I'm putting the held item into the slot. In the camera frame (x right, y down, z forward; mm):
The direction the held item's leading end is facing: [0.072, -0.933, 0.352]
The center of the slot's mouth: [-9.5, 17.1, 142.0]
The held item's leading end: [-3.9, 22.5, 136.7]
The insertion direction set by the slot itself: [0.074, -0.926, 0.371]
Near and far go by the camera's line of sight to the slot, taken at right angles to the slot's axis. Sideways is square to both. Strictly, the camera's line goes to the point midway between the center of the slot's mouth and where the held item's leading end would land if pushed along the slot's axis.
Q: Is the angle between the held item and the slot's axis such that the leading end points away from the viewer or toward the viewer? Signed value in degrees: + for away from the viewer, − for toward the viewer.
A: -1.2
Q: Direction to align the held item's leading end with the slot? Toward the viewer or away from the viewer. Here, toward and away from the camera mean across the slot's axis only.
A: away
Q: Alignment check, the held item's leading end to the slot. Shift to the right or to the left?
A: left
